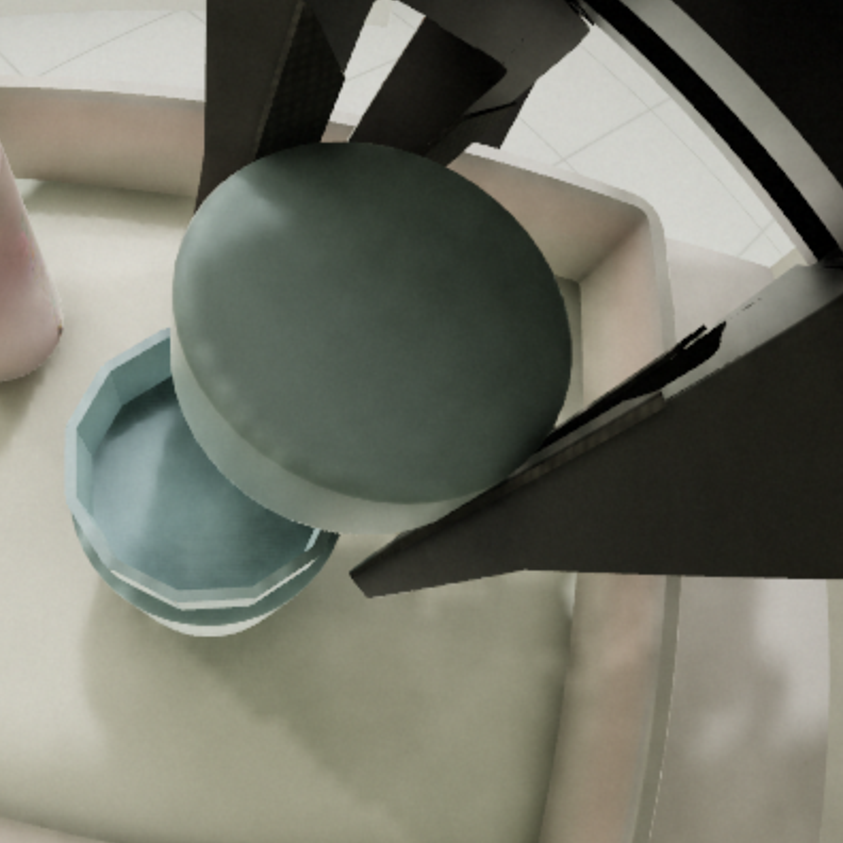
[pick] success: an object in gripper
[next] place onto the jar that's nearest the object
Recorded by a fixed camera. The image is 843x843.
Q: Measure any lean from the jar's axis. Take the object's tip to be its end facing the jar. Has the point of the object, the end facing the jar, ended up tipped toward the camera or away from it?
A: Toward the camera

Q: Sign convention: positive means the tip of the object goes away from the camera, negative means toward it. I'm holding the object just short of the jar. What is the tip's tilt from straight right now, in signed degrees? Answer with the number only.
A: -3

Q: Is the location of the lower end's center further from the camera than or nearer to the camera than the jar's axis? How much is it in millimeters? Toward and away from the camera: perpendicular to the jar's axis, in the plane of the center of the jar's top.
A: further, 13 mm

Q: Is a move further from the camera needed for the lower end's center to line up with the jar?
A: no

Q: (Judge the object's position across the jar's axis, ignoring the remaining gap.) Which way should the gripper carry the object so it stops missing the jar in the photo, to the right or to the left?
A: It should carry it to the left.
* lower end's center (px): (351, 362)
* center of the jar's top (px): (207, 455)
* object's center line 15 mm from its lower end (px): (387, 295)
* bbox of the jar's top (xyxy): [63, 324, 353, 603]
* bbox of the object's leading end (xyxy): [171, 219, 512, 536]
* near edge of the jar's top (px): (166, 598)
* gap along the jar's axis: 8 mm
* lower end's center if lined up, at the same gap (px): (207, 435)
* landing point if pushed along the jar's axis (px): (339, 386)
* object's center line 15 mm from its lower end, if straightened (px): (379, 300)
